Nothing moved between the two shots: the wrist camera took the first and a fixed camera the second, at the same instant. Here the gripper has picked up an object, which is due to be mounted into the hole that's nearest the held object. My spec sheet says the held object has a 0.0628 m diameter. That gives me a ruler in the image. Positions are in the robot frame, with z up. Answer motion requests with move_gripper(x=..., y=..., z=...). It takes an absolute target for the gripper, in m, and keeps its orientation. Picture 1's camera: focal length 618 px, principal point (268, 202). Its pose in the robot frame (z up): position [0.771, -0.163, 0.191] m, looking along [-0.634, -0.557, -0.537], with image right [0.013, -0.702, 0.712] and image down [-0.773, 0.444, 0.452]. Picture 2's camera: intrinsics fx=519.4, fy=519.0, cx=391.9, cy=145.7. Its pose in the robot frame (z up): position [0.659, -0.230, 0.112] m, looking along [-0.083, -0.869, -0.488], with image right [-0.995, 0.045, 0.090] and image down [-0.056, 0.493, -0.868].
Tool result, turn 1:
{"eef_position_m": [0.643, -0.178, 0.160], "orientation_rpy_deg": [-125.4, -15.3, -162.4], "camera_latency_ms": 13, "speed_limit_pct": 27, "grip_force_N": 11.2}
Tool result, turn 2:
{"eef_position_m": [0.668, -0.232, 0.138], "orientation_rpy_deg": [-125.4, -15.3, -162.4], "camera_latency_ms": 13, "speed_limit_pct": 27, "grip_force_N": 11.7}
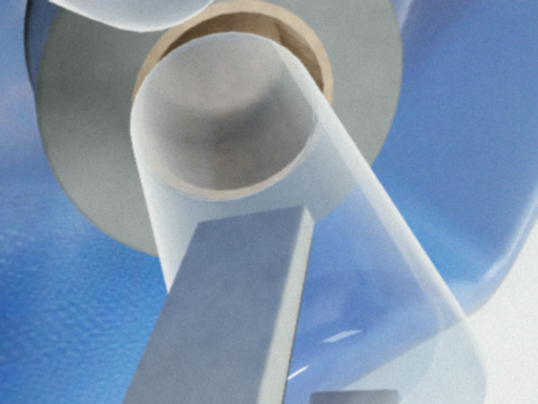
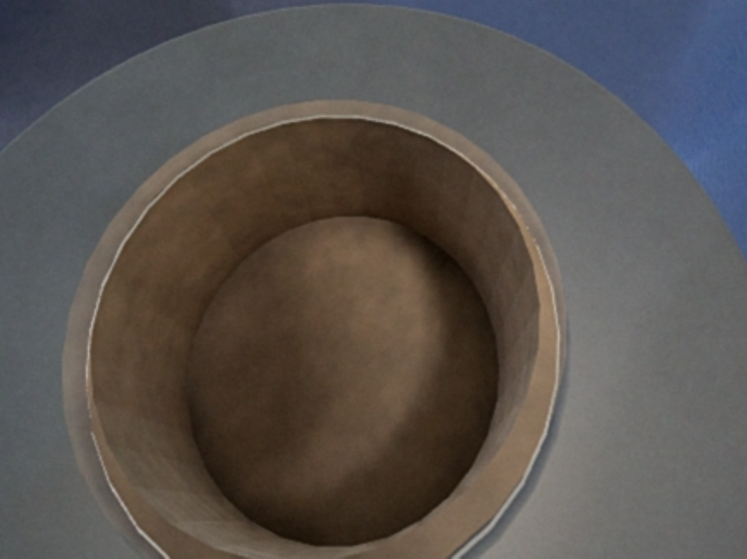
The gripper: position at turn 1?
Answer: [0.643, -0.178, 0.160]

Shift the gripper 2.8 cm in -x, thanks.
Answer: move_gripper(x=0.640, y=-0.232, z=0.138)

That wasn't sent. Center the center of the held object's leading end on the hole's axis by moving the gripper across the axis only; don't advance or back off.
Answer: move_gripper(x=0.670, y=-0.237, z=0.140)
